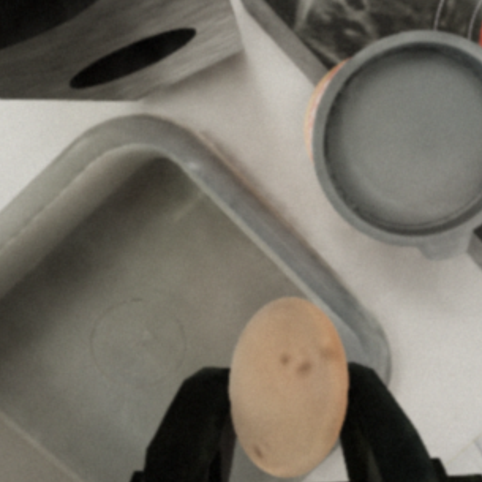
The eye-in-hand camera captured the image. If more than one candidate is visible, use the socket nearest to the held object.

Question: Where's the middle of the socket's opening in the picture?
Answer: (135, 59)
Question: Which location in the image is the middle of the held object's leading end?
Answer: (291, 301)
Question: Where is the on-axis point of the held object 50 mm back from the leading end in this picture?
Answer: (286, 448)
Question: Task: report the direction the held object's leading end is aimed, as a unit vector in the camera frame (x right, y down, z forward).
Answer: [0.04, -0.99, -0.15]
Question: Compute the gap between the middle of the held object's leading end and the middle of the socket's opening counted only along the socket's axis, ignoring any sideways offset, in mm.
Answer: 81.0 mm
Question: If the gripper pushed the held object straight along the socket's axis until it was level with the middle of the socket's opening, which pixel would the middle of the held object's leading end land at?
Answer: (163, 55)
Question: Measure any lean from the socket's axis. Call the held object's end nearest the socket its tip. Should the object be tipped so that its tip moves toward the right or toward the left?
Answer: Its tip should move toward the left.
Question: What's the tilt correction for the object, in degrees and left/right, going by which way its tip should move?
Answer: 27° left
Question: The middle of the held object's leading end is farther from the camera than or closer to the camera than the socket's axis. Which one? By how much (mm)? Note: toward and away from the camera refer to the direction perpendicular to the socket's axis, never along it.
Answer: farther, 10.3 mm
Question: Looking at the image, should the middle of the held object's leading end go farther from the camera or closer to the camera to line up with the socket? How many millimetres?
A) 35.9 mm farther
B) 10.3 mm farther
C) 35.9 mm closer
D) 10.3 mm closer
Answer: D
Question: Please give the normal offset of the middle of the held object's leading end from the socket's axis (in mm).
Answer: 12.4 mm
